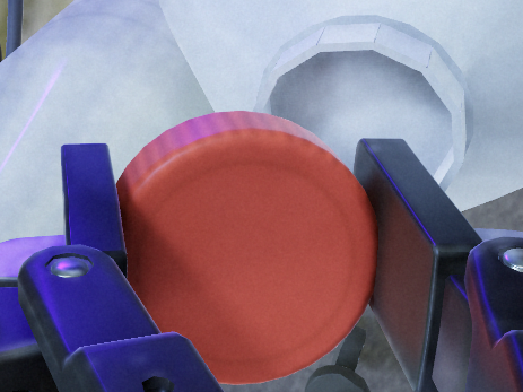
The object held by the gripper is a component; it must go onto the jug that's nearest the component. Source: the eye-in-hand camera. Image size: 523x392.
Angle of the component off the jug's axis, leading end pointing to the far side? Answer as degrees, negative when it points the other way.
+15
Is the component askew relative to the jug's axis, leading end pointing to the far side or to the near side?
far side
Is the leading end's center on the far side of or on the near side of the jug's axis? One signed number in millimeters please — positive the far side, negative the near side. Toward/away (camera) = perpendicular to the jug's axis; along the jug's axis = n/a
+12.2
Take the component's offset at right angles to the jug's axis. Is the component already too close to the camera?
No
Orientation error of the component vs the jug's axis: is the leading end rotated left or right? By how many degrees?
19° left
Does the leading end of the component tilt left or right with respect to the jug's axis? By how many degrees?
19° left
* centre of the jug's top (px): (352, 138)
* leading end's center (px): (230, 231)
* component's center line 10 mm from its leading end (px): (241, 257)
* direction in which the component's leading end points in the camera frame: [-0.01, -0.27, 0.96]
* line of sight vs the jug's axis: 26°
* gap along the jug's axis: 21.4 mm
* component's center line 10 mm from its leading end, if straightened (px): (214, 264)
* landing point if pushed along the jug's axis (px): (258, 171)
